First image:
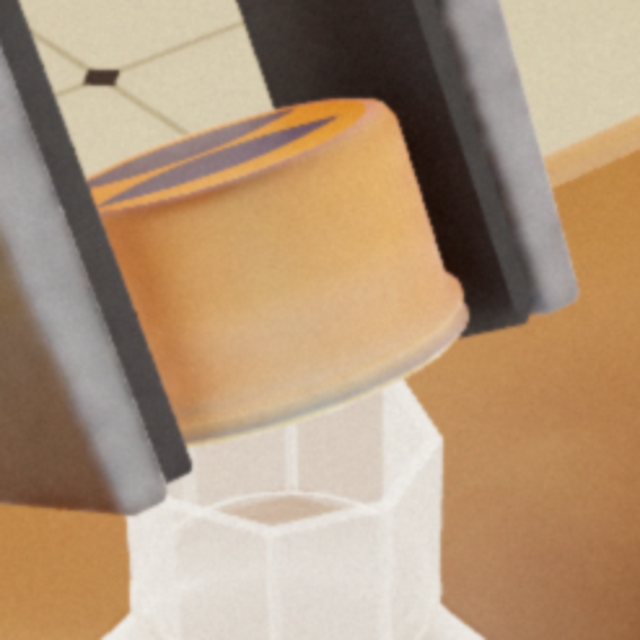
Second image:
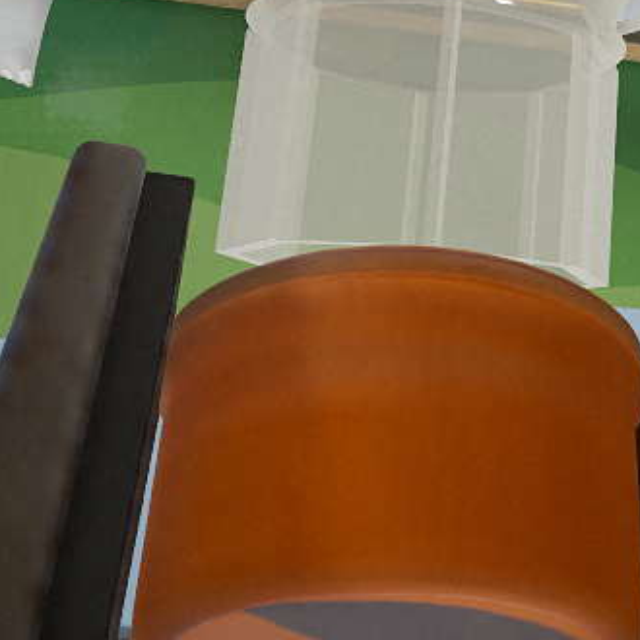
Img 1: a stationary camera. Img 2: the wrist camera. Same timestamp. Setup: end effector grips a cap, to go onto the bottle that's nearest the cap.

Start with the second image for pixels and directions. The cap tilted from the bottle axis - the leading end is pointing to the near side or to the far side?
far side
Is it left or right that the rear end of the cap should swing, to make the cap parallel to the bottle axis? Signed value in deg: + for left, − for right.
3
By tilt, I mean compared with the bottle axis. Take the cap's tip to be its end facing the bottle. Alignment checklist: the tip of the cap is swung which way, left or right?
left
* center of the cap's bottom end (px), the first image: (281, 374)
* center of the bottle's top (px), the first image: (280, 434)
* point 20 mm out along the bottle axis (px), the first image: (272, 240)
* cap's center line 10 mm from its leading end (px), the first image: (247, 266)
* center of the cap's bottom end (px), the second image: (405, 367)
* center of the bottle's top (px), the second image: (415, 271)
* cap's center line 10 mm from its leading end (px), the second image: (398, 507)
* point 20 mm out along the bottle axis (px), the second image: (386, 570)
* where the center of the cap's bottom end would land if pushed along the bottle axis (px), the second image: (414, 272)
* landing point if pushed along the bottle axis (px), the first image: (284, 437)
